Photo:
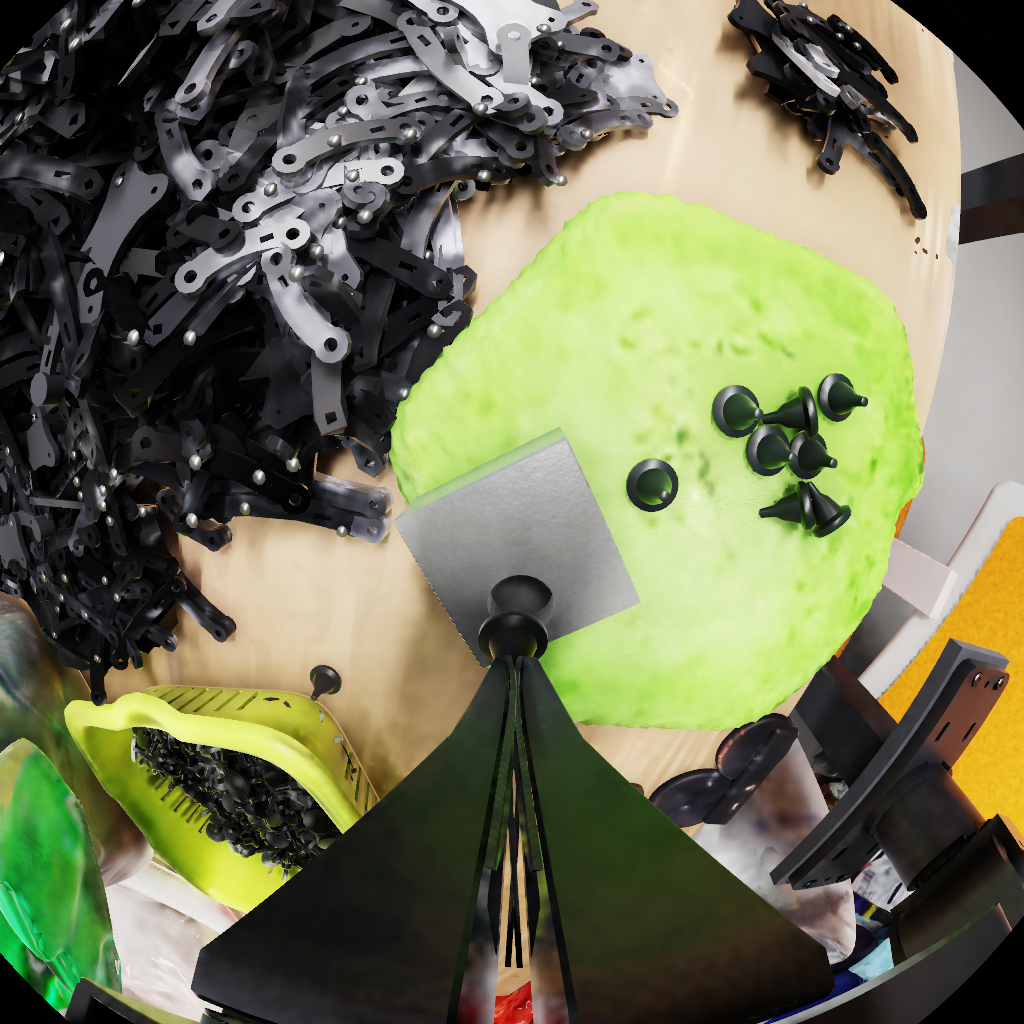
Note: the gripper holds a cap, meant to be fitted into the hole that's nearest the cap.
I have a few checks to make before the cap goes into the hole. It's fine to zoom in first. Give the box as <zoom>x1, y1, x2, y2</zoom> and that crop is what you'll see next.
<zoom>420, 570, 590, 740</zoom>
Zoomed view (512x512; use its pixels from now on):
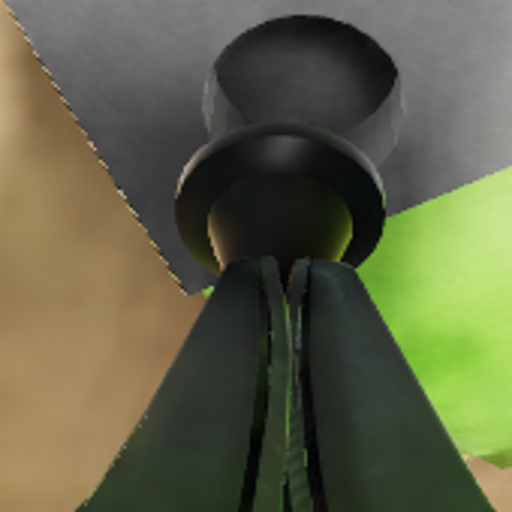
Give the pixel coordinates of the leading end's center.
(280, 194)
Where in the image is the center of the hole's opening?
(304, 107)
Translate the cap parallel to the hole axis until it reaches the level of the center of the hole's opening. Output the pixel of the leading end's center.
(286, 107)
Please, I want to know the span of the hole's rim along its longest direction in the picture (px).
204
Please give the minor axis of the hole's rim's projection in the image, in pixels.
179
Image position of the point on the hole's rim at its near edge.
(309, 14)
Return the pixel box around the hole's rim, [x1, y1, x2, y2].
[202, 14, 406, 194]
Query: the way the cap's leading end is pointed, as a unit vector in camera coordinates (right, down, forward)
[0.03, -0.43, 0.90]
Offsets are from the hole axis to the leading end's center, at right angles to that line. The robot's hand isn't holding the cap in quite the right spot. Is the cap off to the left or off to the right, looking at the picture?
It's off to the left.
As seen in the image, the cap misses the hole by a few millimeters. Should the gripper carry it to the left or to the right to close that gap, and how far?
To the right, 1.5 mm
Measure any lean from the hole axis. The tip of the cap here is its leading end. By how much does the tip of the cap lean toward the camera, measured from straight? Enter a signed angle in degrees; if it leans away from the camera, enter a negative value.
9°
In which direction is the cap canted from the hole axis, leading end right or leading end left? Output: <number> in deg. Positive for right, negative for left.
-1
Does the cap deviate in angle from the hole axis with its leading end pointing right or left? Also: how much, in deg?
1 deg left
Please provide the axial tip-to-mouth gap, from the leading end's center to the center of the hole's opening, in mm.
14.5
